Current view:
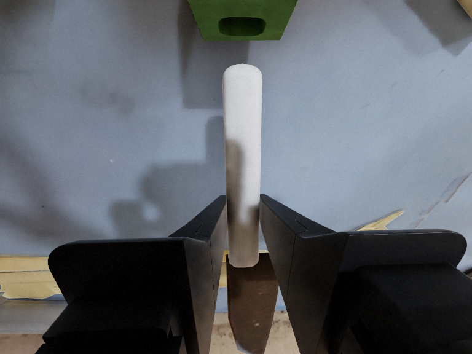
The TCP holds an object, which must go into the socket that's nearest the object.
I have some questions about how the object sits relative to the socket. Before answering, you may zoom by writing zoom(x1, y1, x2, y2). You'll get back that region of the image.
zoom(130, 0, 350, 220)
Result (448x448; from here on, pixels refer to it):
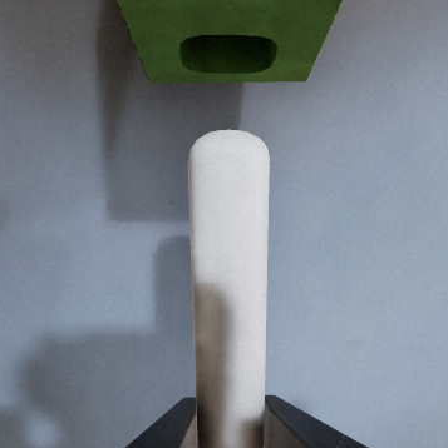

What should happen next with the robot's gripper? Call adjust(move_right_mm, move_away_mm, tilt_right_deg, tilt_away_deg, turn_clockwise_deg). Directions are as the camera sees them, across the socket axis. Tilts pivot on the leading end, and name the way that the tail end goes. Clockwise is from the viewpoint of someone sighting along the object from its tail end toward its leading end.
adjust(-0.2, -8.0, -1, -1, 0)
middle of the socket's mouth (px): (227, 55)
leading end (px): (228, 132)
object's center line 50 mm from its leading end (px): (229, 334)
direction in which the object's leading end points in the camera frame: [-0.01, -0.97, -0.26]
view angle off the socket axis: 64°
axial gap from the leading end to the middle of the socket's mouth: 11.8 mm
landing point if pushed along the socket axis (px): (228, 75)
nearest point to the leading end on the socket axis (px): (227, 118)
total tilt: 1°
